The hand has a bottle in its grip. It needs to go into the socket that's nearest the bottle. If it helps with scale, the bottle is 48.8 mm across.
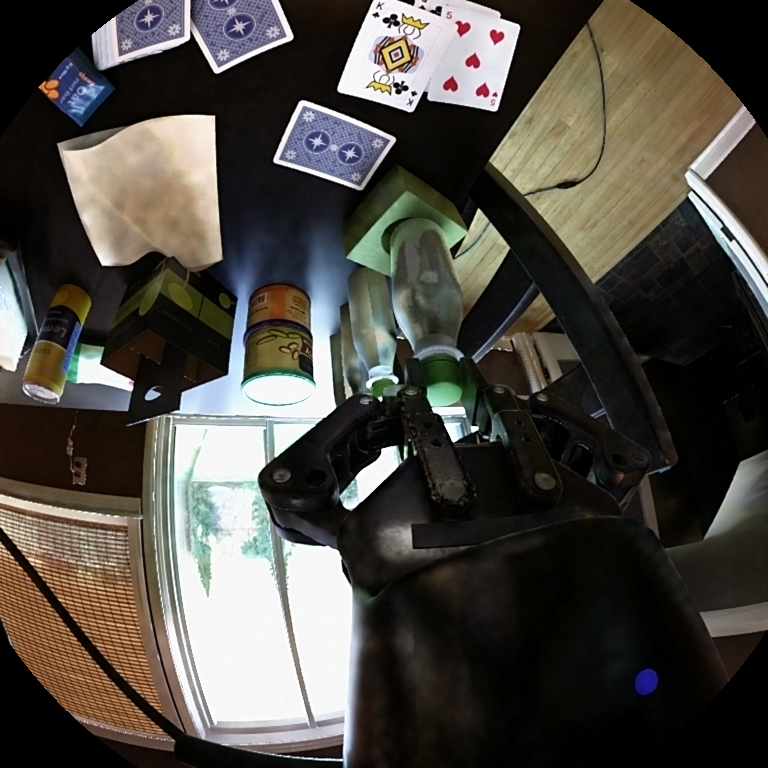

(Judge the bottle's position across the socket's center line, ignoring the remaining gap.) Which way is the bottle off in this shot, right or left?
It's off to the right.
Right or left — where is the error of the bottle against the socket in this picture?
Right
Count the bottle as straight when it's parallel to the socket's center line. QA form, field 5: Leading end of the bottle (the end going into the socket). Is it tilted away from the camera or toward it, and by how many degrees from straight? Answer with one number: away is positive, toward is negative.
13.6°
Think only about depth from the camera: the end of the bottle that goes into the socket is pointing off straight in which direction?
Away from the camera
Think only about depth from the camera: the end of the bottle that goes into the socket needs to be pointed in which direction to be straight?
Toward the camera
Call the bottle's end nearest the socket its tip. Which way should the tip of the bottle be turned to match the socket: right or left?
Left
